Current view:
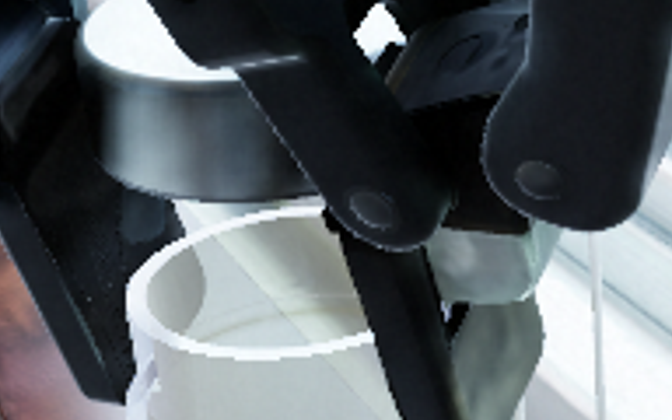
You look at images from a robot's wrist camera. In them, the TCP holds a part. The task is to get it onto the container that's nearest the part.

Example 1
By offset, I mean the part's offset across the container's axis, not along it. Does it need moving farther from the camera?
No.
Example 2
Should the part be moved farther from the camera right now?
No
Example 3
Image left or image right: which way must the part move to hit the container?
Image left
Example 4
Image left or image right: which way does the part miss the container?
Image right
